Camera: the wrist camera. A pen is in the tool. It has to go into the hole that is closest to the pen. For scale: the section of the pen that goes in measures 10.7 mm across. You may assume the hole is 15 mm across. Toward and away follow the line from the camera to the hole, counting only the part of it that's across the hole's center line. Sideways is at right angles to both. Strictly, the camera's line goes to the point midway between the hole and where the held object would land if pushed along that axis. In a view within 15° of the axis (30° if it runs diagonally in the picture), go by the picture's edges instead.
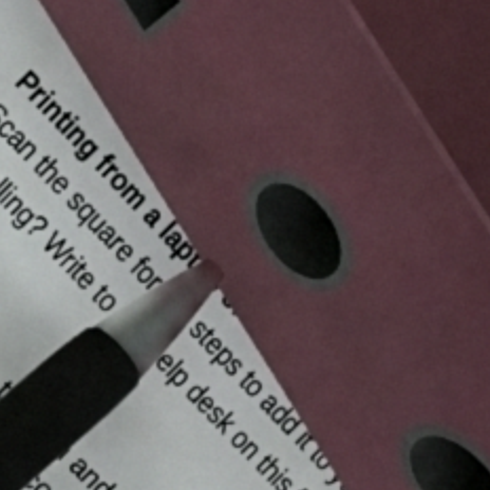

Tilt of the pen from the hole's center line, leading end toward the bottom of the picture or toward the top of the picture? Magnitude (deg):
up, 6°

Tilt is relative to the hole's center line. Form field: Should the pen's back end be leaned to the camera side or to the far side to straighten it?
The back end should be leaned 12° to the camera side.

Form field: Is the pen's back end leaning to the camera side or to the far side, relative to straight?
The back end leans 12° to the far side.
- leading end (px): (214, 268)
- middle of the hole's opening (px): (297, 231)
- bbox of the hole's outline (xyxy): [255, 183, 341, 279]
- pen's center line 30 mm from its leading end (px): (48, 410)
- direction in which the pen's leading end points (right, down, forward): [0.77, -0.62, 0.18]

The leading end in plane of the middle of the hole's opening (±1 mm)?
no
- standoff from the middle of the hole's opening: 14.5 mm
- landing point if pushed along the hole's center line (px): (290, 218)
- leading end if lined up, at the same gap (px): (222, 281)
